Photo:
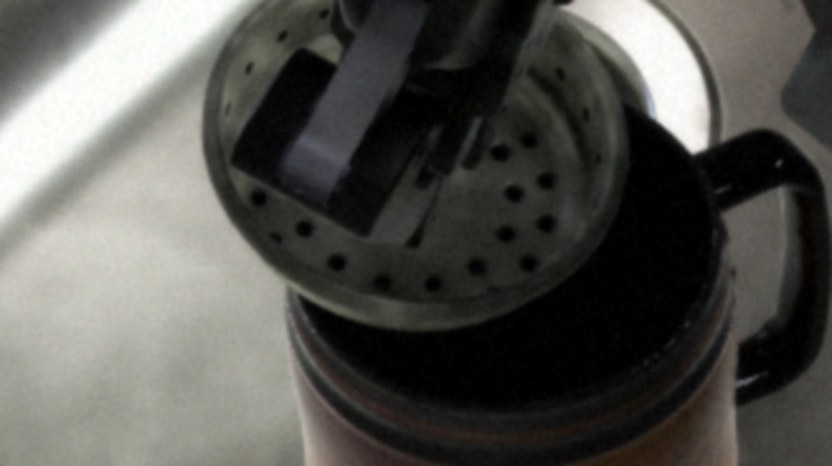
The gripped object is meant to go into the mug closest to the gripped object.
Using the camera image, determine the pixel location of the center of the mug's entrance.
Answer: (504, 238)
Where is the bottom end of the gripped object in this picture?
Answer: (403, 192)
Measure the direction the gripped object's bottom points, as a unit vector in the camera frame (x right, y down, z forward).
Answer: [-0.07, 0.51, 0.86]
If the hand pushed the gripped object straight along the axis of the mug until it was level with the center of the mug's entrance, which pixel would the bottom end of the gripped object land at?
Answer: (406, 224)
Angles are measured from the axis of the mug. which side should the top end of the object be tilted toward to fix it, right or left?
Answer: left
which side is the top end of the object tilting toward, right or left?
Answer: right
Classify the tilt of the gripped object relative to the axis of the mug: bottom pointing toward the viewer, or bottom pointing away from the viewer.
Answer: Away
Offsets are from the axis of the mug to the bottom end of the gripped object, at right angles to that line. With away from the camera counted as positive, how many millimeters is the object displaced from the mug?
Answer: 5.9 mm
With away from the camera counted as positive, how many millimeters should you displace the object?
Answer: -5.9 mm
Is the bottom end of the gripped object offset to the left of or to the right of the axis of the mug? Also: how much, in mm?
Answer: Left, 19.2 mm
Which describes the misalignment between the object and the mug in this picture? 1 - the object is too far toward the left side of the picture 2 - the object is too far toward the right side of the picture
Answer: 1
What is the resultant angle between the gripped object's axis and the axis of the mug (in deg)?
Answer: 12 deg
